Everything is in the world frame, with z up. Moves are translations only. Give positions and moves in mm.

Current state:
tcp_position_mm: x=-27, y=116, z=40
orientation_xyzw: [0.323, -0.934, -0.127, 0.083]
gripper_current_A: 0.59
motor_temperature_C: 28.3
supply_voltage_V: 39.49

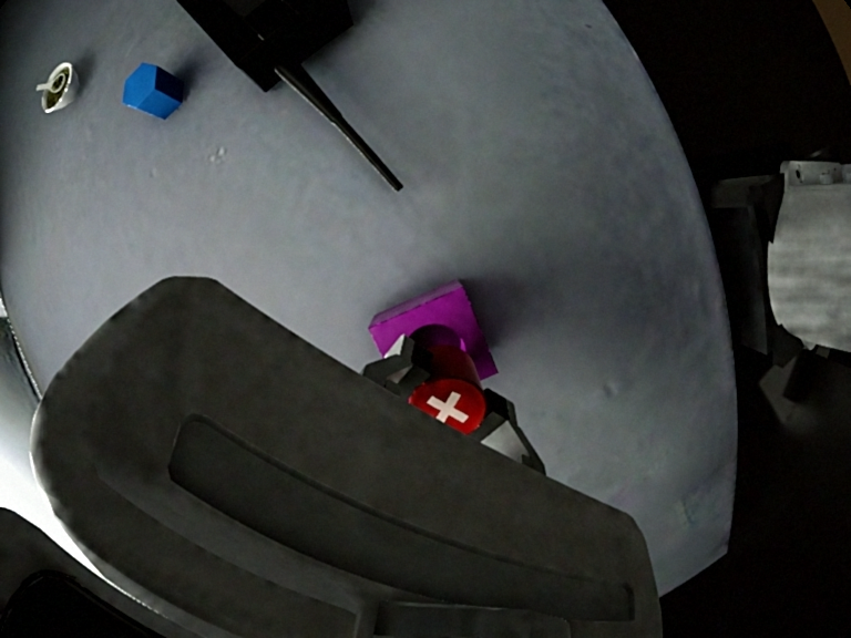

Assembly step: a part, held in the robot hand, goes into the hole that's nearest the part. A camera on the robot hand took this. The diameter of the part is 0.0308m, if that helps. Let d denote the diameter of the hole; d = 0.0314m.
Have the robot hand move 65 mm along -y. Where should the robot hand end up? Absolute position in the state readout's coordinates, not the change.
x=-27, y=51, z=40
